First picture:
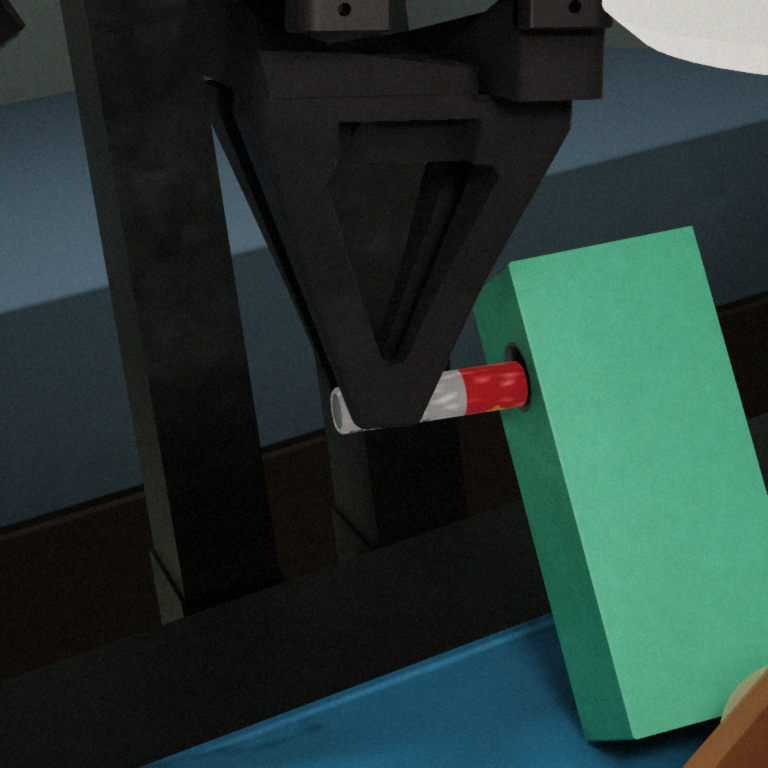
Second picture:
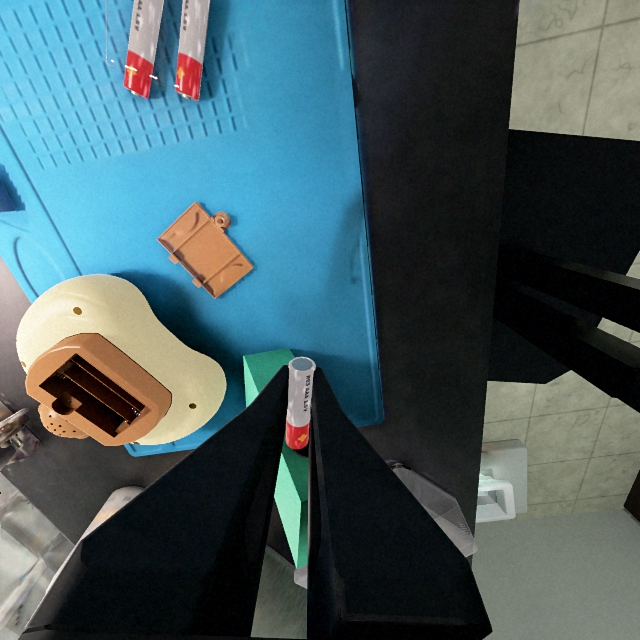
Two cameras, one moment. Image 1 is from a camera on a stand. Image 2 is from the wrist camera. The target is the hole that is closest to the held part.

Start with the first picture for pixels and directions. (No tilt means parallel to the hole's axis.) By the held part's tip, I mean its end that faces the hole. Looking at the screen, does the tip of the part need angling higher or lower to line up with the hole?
Higher

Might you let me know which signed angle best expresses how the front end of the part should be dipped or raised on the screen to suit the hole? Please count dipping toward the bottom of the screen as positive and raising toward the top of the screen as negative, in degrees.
-3°

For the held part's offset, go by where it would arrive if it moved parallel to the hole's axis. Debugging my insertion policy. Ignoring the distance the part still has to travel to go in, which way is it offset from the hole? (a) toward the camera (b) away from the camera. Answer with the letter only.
a

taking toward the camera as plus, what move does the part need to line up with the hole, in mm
-5.2 mm

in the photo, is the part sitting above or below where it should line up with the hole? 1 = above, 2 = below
2

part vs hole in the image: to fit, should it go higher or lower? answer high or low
high
